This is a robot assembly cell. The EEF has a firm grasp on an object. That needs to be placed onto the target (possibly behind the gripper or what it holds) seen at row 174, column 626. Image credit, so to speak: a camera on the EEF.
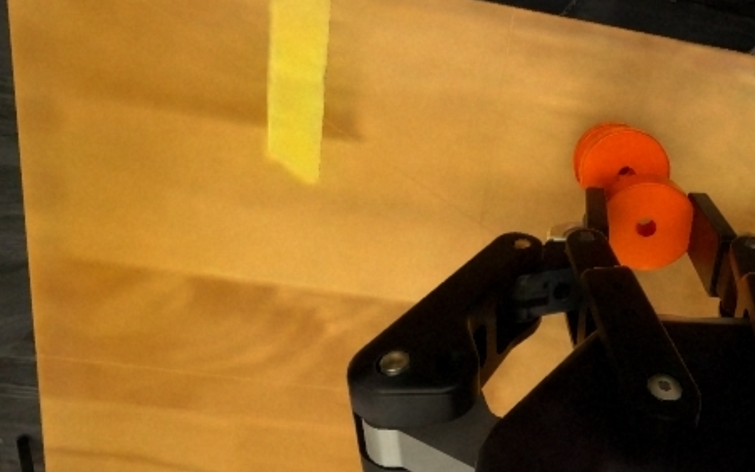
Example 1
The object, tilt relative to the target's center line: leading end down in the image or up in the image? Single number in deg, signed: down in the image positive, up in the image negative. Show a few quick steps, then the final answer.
Leading end at (643, 216)
10 mm back along its center line: (647, 228)
If it were straight, that would be at (649, 224)
The difference has a component of 3.4 px down in the image
At about 2.55 px/mm, that's 3.4 / 2.55 = 1.3 mm
Its rear end leans asin(1.3 / 10) = 7° that way, so its leading end points up in the image
Answer: -7

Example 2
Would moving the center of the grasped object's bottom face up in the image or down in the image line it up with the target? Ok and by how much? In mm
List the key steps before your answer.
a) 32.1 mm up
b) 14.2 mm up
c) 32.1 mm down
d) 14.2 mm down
Leading end at (643, 216), target at (626, 174)
Gap along the axis ≈ 10.4 mm
Pushed straight on, it lands at (637, 207)
Its miss has a component of 33.3 px down in the image
Scale that way ≈ 2.34 px/mm
Offset = 33.3 / 2.34 = 14.2 mm
Answer: b
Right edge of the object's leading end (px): (690, 217)
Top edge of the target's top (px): (627, 129)
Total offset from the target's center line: 15.2 mm
